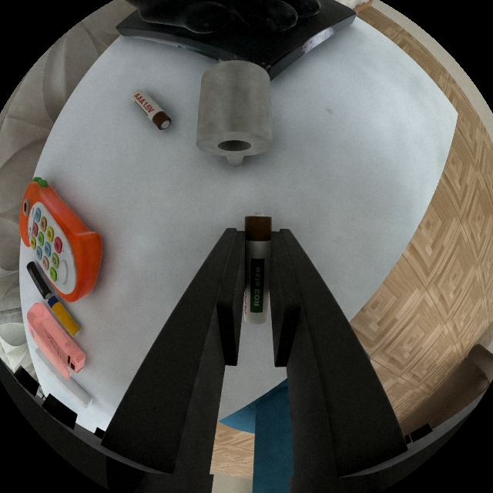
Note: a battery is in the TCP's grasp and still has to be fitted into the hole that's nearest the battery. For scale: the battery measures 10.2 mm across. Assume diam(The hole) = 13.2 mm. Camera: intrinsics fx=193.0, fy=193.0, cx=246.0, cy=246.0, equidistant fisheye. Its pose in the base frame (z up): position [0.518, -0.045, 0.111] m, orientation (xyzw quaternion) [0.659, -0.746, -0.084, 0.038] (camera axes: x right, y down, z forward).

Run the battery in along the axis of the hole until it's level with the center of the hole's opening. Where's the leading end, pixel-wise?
(257, 143)

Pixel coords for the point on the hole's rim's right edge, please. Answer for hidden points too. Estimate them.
(251, 145)

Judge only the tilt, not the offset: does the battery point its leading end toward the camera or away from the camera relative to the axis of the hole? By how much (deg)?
1° toward

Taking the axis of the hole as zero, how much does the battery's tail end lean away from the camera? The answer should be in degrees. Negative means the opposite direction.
1

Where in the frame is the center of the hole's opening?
(234, 146)

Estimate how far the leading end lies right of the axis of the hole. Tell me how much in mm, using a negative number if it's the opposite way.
9

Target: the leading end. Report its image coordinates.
(258, 212)

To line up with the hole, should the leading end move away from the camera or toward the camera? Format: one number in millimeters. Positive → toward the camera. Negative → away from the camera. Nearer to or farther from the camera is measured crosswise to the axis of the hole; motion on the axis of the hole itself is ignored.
-3

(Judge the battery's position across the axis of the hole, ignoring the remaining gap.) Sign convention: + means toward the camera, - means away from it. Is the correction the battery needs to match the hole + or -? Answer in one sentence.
The correction is -.

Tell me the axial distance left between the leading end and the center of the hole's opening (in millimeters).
27

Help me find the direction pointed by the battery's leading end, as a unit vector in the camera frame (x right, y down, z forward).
[0.01, -0.98, -0.19]

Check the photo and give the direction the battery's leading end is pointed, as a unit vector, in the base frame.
[0.99, -0.13, 0.01]

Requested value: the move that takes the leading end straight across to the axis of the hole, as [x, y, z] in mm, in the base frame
[1.1, 9.1, -2.9]

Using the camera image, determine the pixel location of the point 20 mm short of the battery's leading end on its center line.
(257, 264)
